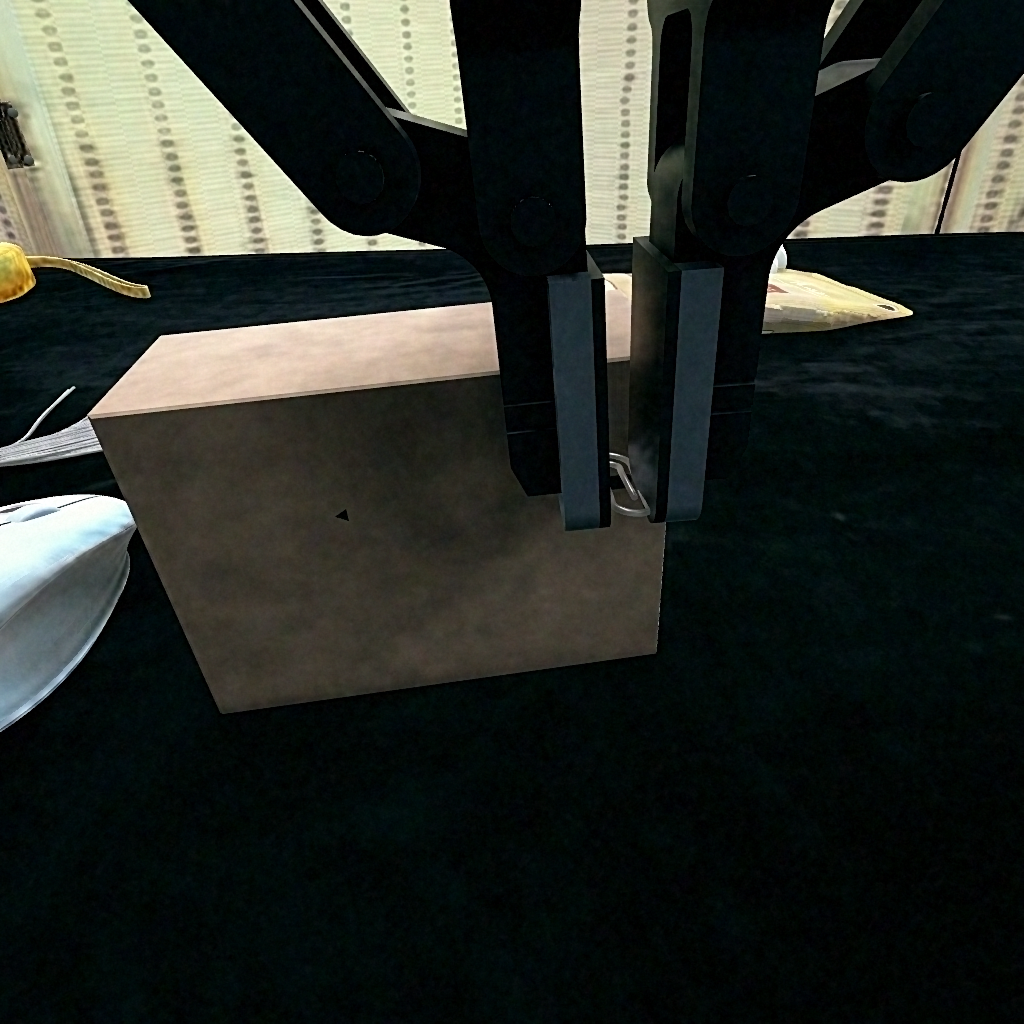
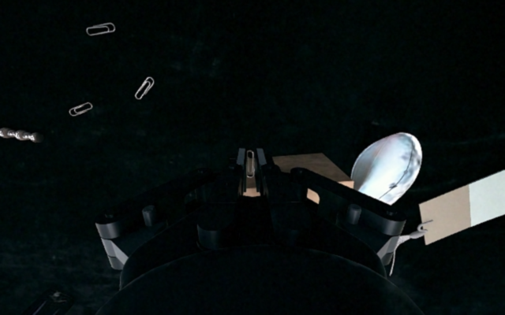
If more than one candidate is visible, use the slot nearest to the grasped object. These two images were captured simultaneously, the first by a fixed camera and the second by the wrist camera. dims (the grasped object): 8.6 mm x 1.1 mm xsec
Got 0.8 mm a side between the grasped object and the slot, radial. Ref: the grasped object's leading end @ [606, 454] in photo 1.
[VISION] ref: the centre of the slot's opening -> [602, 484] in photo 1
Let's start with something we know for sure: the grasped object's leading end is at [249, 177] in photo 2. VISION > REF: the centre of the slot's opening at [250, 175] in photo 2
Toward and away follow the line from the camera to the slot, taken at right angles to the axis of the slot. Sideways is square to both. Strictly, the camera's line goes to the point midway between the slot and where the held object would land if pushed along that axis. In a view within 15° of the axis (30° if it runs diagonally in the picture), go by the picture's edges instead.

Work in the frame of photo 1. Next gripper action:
Swing the grasped object's rear end 2 degrees right and 13 degrees to the far side, pivoting on its leading end. Turn it 10 degrees counterclockwise, as seen from its rear end. Shift the grasped object 3.3 mm left and 6.6 mm to the far side. Then slide it straight in.
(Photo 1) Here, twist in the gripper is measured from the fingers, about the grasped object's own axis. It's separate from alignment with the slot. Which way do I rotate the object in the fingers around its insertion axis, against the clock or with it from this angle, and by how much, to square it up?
Against the clock, 11°
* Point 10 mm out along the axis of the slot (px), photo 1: [614, 512]
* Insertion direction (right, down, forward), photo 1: [-0.12, -0.54, 0.83]
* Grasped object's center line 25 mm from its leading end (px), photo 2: [250, 154]
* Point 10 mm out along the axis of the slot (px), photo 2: [249, 166]
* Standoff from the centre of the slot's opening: 1.4 mm
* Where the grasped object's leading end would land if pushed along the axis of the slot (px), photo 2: [249, 178]
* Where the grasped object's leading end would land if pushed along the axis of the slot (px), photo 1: [604, 450]
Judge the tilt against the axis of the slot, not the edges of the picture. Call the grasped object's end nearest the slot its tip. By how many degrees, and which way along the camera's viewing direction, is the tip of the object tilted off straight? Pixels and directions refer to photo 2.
12° away from the camera
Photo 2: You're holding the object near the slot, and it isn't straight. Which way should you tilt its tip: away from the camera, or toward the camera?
toward
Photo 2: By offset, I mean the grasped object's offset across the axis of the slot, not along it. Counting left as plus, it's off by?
0.8 mm
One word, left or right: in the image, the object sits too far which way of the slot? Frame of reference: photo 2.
left
